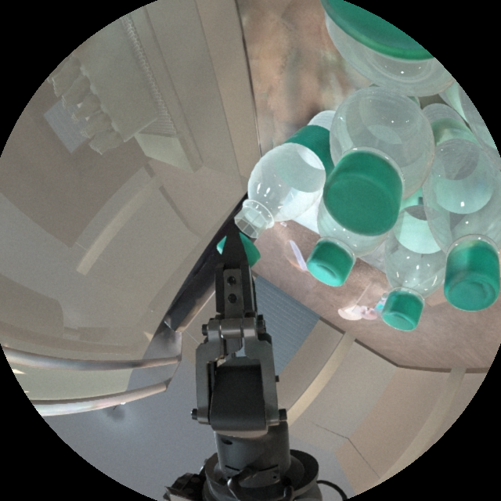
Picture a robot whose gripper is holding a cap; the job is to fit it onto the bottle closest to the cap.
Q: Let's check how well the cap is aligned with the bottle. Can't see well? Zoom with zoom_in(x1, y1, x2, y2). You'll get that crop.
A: zoom_in(210, 160, 310, 260)
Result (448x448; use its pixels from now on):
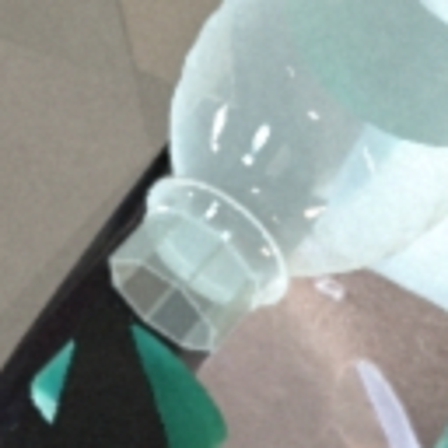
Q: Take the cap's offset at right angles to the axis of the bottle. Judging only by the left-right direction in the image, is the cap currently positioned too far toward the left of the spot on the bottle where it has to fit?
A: No
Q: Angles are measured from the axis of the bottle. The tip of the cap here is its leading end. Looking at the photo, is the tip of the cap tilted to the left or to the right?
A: To the right.
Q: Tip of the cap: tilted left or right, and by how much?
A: Right by 5°
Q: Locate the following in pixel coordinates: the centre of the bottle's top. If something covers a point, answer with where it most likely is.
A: (162, 305)
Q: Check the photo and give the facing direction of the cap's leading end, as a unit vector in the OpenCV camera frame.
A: [0.67, -0.69, 0.27]
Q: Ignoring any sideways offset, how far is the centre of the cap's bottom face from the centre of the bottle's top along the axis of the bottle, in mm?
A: 11.7 mm
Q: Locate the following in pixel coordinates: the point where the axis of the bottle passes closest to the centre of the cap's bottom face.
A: (121, 352)
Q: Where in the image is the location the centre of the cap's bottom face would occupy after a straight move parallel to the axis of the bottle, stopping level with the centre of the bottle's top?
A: (202, 330)
